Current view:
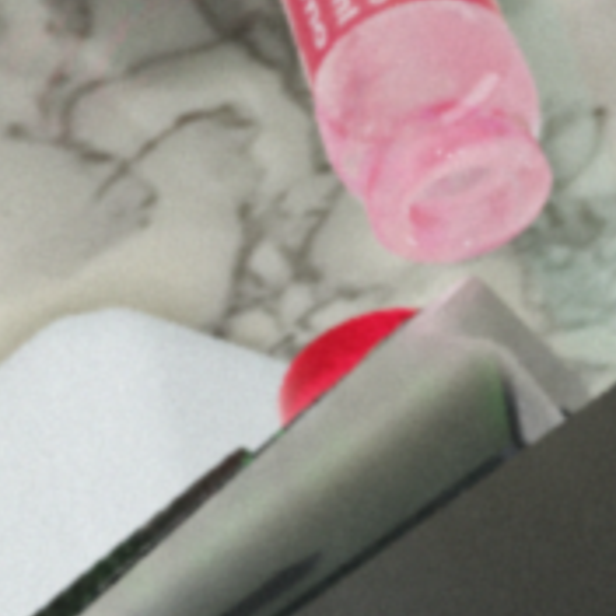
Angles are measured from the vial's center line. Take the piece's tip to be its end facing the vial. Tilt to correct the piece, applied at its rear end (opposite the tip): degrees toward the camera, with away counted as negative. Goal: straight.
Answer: -15.1°
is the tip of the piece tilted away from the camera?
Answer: yes
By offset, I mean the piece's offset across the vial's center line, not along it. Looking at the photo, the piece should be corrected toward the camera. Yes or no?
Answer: No
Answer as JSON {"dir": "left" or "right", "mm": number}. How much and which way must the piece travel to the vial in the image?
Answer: {"dir": "right", "mm": 10.3}
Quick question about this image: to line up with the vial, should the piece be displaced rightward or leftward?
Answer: It should be displaced rightward.
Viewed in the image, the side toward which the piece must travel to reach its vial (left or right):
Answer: Right
